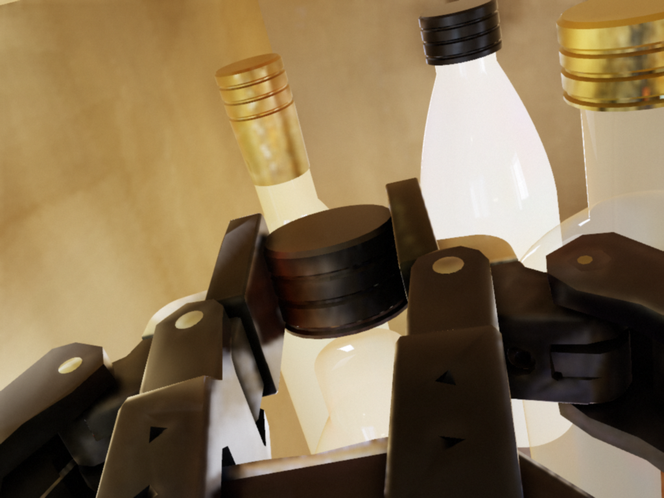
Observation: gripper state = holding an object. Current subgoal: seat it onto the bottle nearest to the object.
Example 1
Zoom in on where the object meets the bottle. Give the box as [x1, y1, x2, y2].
[130, 118, 510, 498]
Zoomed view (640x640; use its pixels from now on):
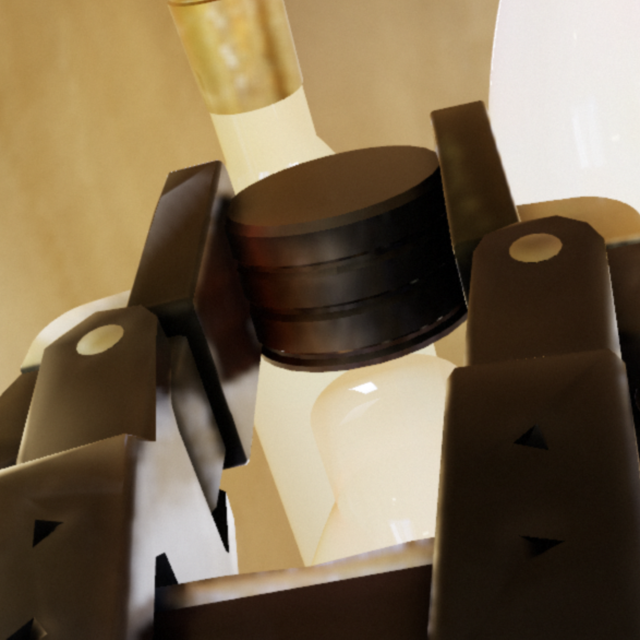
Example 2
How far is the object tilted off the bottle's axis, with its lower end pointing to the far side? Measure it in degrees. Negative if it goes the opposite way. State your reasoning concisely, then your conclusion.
Lower end at [366, 317]
10 mm back along its center line: [348, 247]
If it were straight, that would be at [347, 252]
The difference has a component of 4.9 px to the far side
At about 3.6 px/mm, that's 4.9 / 3.6 = 1.4 mm
Its tail end leans asin(1.4 / 10) = 8° that way, so its lower end points to the near side
Answer: -8
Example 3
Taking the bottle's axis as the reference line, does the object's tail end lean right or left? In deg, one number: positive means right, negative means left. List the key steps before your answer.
Lower end at [366, 317]
10 mm back along its center line: [348, 247]
If it were straight, that would be at [347, 252]
The difference has a component of 2.0 px right
At about 7.85 px/mm, that's 2.0 / 7.85 = 0.3 mm
Its tail end leans asin(0.3 / 10) = 2° that way, so its lower end points left
Answer: 2
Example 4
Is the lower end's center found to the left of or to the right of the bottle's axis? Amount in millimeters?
right, 0.2 mm
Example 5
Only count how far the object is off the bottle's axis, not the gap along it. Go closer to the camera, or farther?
Farther.
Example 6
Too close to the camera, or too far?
Too close.
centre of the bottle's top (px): [388, 401]
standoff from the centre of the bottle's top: 24.8 mm
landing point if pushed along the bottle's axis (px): [408, 463]
